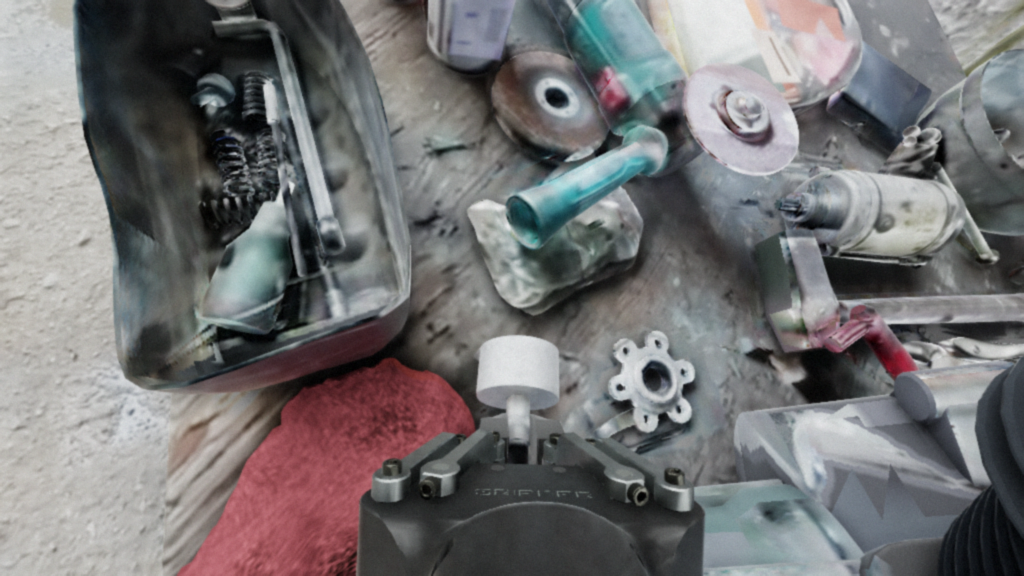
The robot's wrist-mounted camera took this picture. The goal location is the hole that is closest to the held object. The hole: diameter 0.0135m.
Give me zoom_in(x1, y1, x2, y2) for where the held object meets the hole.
zoom_in(440, 350, 570, 480)
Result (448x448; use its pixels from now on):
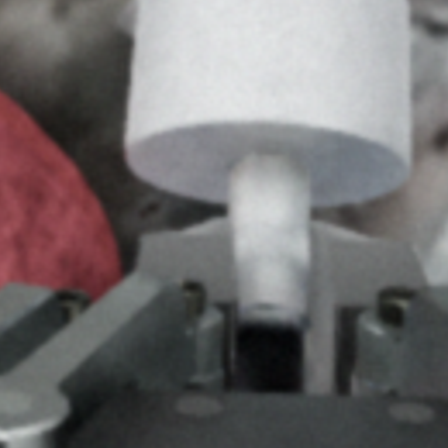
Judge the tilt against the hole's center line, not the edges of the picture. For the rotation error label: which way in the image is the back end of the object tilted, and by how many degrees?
Right, 1.6°
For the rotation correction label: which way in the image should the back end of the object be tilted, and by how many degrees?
Left, 1.6°
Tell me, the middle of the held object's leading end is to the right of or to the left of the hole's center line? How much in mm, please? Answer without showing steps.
0 mm
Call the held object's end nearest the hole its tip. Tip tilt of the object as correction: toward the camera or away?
As correction, the tip should be tilted 16.2° toward the camera.
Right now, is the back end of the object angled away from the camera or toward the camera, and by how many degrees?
Toward the camera, 16.2 degrees
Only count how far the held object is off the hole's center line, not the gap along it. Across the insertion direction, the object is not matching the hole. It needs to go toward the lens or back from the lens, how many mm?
Back from the lens, 5 mm.
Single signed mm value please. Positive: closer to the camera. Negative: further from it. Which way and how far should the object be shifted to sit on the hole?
-5
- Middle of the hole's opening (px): x=267, y=168
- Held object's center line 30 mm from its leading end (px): x=268, y=345
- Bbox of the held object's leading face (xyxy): [230, 146, 308, 190]
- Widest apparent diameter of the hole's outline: 81 px
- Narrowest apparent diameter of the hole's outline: 25 px
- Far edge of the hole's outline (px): x=266, y=180
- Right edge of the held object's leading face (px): x=309, y=169
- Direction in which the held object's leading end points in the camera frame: [0.02, -0.66, 0.75]
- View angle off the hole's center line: 72.9°
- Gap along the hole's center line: 1 mm
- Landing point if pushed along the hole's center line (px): x=269, y=159
